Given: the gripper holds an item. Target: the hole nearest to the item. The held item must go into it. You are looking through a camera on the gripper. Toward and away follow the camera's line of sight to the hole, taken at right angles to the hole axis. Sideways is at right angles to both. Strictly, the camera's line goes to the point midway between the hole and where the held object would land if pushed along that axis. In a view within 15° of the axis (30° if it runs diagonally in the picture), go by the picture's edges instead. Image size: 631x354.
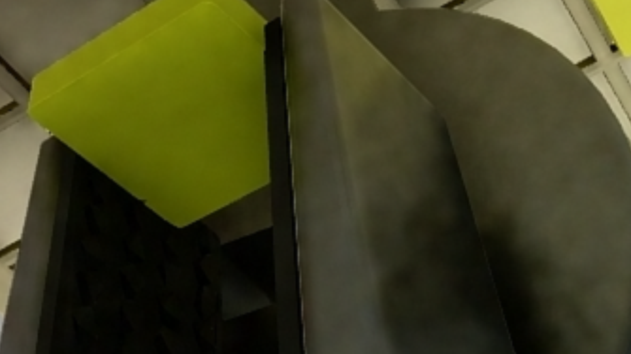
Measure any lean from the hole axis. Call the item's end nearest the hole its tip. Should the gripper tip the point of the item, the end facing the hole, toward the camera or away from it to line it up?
Away from it

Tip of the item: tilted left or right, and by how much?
Right by 7°
